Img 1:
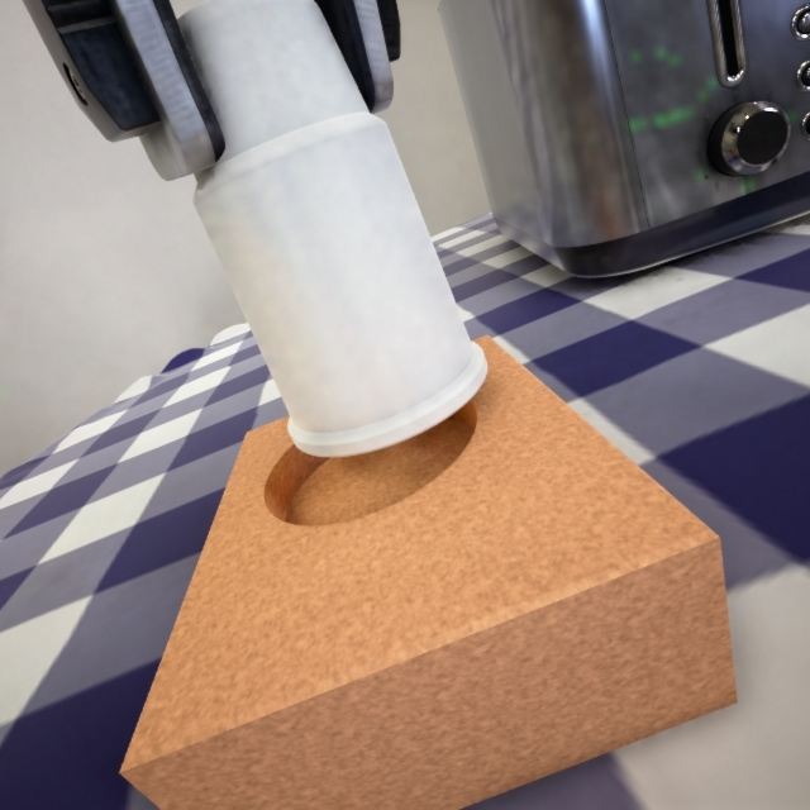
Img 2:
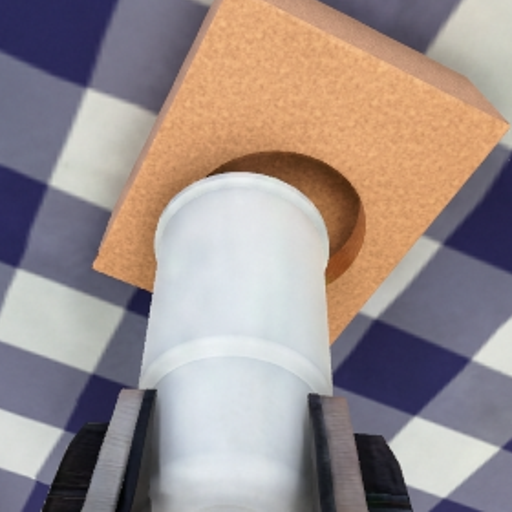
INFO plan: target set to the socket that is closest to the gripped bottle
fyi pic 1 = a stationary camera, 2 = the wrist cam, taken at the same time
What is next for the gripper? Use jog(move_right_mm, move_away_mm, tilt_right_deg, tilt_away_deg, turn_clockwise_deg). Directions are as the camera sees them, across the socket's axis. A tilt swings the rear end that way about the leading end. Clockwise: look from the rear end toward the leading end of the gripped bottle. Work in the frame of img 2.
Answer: jog(8.8, 1.0, 1, 0, 0)

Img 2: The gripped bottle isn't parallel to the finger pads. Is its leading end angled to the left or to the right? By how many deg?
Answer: 0°
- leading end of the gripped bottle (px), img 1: (388, 397)
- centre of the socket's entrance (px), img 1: (368, 444)
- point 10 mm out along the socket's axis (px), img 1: (350, 406)
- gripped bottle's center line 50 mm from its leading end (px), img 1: (288, 159)
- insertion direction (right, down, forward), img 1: [0.35, 0.84, 0.41]
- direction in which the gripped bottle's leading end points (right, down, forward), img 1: [0.35, 0.85, 0.40]
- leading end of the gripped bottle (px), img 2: (241, 244)
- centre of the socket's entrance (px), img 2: (273, 230)
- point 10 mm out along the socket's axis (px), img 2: (275, 253)
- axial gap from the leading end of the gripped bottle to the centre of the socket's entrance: 7.3 mm
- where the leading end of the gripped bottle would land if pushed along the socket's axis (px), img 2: (241, 228)
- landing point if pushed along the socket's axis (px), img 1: (400, 424)

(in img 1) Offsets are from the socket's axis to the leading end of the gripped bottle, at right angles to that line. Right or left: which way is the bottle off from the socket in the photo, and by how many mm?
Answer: Right, 8.5 mm

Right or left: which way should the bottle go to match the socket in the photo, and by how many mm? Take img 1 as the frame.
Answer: Left, 8.5 mm
